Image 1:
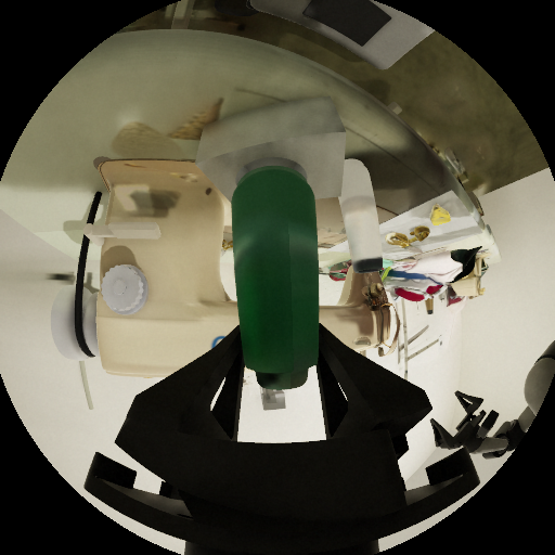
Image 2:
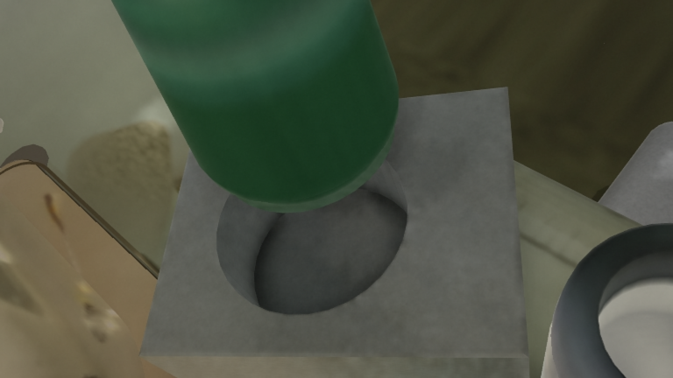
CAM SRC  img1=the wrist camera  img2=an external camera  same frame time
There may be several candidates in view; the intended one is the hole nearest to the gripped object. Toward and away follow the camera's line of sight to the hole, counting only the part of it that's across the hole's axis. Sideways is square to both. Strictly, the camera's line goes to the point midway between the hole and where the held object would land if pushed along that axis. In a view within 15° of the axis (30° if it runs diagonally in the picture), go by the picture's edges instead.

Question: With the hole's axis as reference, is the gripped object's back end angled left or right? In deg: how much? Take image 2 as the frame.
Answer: Right, 3°
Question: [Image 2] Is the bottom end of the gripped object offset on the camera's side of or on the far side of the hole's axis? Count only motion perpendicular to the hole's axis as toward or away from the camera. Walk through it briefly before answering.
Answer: Image 2: leading end at (304, 137), hole at (308, 219)
Image 1: leading end at (272, 190), hole at (271, 181)
Let g be the gap along the axis, d the offset away from image 2's camera, and s the offset to the right in image 2
s ≈ 10.3 mm
In image 2 it looks 19.2 mm out along the axis: 0.56 g + 0.83 d - 0.04 s = 19.2
In image 1 it looks 6.8 mm out along the axis: 0.8 g - 0.44 d - 0.41 s = 6.8
Solving: g = 19.5 mm, d = 10.5 mm
=> Far side
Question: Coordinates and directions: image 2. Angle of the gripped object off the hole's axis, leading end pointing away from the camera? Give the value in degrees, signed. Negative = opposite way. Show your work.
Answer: If it were straight, the gripped object would be seen about 41° from end-on
It's seen about 45° from end-on
Its back end leans 45 - 41 = 4° away from the camera, so its leading end points towards the camera
=> -4
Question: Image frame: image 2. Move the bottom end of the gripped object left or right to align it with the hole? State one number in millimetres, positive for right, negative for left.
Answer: -10.3
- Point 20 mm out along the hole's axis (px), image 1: (272, 202)
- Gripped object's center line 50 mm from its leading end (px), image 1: (276, 259)
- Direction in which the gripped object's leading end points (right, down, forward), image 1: [-0.05, -0.97, 0.25]
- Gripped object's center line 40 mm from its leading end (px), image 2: (253, 18)
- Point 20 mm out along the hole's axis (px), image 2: (285, 182)
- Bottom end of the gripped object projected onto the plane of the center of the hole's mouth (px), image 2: (325, 176)
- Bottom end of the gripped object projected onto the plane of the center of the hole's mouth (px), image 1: (271, 169)
